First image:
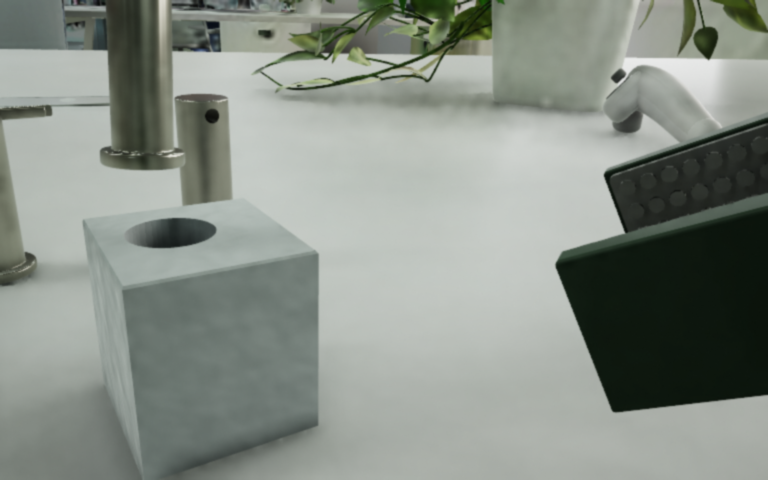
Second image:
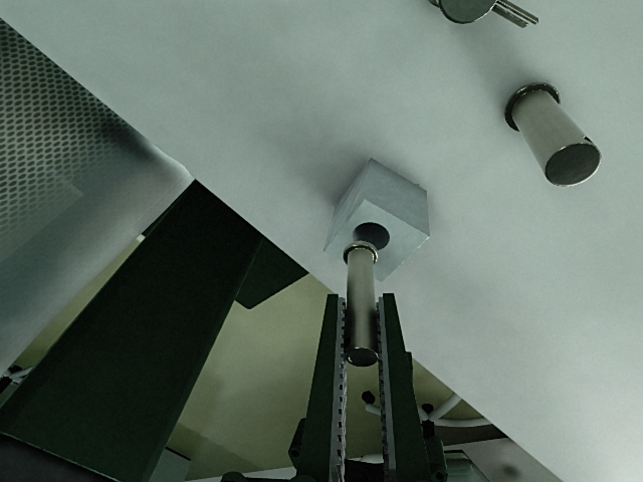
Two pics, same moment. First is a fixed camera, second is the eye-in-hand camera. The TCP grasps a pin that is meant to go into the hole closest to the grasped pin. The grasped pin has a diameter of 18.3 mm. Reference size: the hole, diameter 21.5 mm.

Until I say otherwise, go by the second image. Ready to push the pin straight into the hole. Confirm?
No. Tilt the pin's back end 6° left, pivoting on its leading end. Shift the pin 5 mm right and 2 mm to the far side. Then slide it straight in.
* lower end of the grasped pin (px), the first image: (143,164)
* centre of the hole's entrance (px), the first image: (171,232)
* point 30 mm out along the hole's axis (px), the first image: (160,108)
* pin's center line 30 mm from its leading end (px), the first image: (139,27)
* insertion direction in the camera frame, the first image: [-0.04, 0.94, 0.35]
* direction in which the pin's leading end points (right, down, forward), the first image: [-0.07, 0.97, 0.25]
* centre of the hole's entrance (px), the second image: (370,237)
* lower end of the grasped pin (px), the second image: (360,253)
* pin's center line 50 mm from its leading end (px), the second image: (361,329)
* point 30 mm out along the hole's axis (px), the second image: (366,273)
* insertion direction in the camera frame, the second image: [0.18, -0.64, 0.75]
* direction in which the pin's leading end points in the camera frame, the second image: [0.07, -0.62, 0.78]
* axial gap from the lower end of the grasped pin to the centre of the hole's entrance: 17 mm
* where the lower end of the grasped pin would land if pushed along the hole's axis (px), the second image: (363,233)
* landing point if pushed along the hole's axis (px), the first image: (150,235)

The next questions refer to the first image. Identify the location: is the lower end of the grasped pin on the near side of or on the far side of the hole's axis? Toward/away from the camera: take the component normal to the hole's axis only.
near side

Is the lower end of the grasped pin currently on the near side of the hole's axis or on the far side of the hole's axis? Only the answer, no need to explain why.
near side
